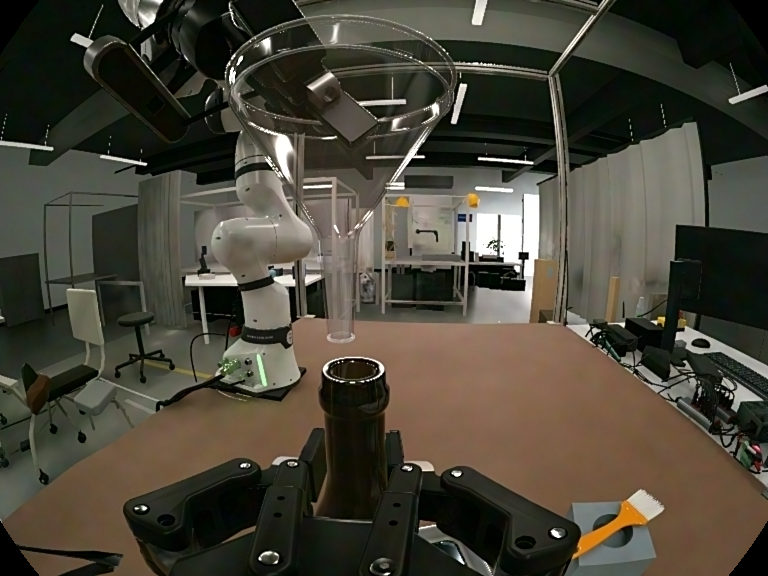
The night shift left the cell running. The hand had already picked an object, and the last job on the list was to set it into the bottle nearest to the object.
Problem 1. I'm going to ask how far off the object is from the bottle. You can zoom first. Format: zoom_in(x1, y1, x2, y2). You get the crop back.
zoom_in(270, 230, 470, 430)
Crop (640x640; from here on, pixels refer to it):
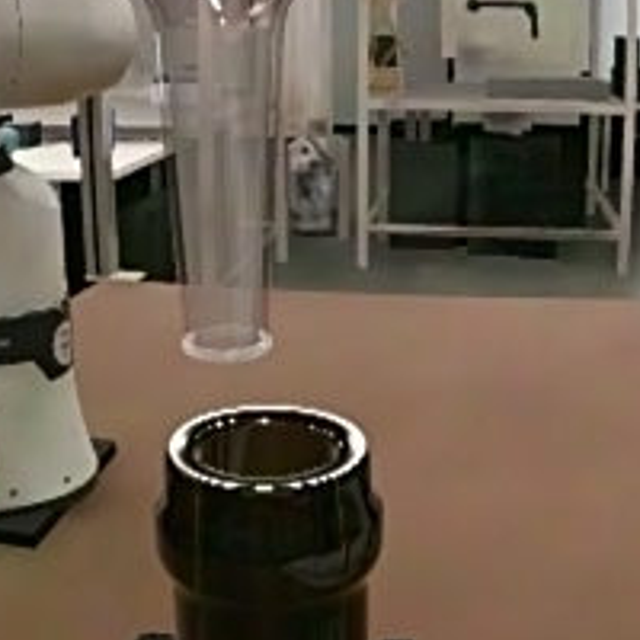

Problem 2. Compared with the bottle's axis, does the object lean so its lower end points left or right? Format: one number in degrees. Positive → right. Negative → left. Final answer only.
0.4

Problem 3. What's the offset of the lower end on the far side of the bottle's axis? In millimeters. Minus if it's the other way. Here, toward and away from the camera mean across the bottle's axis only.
-0.2

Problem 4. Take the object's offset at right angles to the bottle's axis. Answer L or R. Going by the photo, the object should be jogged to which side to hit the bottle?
R
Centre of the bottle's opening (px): (266, 444)
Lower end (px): (227, 349)
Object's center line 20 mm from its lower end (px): (221, 203)
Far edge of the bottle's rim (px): (264, 416)
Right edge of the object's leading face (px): (273, 347)
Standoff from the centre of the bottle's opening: 14.3 mm
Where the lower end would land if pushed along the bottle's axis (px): (231, 446)
